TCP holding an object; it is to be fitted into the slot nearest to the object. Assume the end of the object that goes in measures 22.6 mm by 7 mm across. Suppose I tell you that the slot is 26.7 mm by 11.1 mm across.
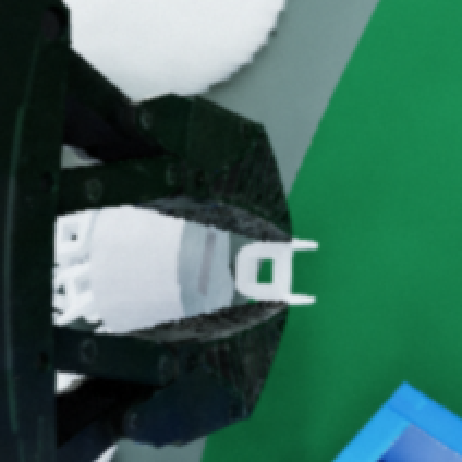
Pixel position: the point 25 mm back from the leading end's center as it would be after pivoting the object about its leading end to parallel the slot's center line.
(306, 272)
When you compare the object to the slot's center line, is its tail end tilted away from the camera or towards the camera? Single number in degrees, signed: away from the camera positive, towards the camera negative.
-16
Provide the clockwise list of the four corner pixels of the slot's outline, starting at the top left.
(208, 224), (216, 235), (206, 298), (197, 289)
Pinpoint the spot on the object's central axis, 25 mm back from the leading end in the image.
(299, 272)
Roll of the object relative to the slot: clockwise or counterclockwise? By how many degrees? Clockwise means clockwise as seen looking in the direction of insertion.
Counterclockwise, 18 degrees
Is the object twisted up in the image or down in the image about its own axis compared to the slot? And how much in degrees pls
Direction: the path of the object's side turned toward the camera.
Down, 18 degrees
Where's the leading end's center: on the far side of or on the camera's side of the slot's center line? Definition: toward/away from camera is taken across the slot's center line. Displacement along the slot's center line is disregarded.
Camera's side
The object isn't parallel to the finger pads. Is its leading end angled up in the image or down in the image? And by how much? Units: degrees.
Down, 1 degree
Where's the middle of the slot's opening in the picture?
(207, 261)
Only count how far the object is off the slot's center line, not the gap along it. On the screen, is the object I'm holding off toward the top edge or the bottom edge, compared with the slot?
bottom
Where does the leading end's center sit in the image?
(239, 270)
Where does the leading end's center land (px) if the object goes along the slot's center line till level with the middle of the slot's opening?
(195, 269)
